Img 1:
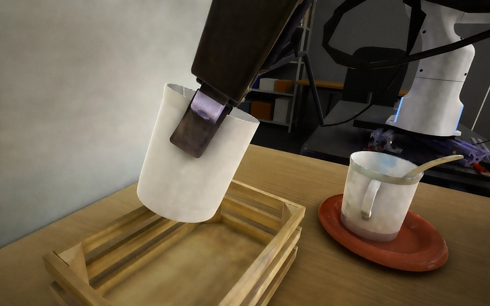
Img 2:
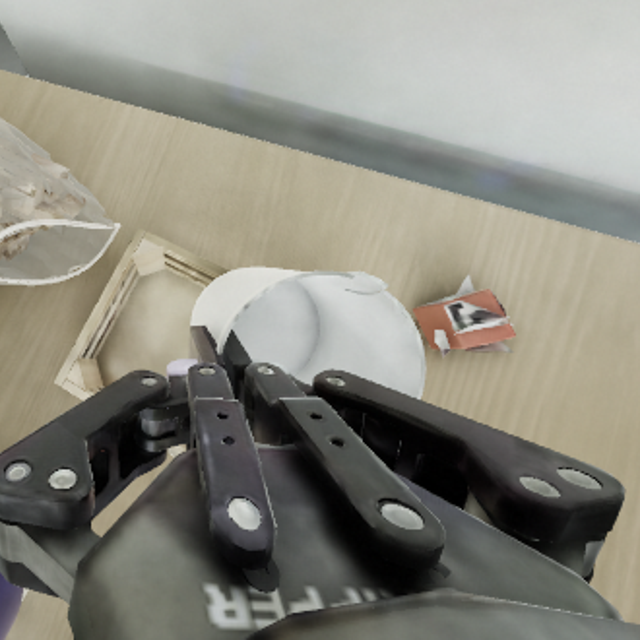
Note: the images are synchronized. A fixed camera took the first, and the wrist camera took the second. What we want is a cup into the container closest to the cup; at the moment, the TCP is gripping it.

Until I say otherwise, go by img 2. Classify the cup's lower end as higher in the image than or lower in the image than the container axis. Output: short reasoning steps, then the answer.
Leading end at (248, 325), container at (214, 367)
Gap along the axis ≈ 10.9 mm
Pushed straight in, it lands at (245, 327)
Its miss has a component of 39.8 px toward the top of the picture
Scale that way ≈ 1.74 px/mm
Offset = 39.8 / 1.74 = 22.9 mm
Final answer: higher
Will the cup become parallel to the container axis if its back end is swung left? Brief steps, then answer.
Leading end at (248, 325)
50 mm back along its center line: (283, 349)
If it were straight, that would be at (269, 314)
The difference has a component of 13.1 px right
At about 2.43 px/mm, that's 13.1 / 2.43 = 5.4 mm
Its back end leans asin(5.4 / 50) = 6° that way, so its leading end points left
Final answer: yes
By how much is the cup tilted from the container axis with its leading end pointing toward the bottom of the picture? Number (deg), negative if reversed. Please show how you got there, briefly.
Leading end at (248, 325)
50 mm back along its center line: (283, 349)
If it were straight, that would be at (269, 314)
The difference has a component of 35.7 px toward the bottom of the picture
At about 2.33 px/mm, that's 35.7 / 2.33 = 15.3 mm
Its back end leans asin(15.3 / 50) = 18° that way, so its leading end points toward the top of the picture
Final answer: -18
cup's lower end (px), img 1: (178, 198)
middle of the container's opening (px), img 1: (200, 226)
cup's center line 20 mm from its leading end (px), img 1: (186, 176)
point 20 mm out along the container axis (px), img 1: (201, 204)
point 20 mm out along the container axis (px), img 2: (217, 367)
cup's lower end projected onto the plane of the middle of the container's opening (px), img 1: (178, 209)
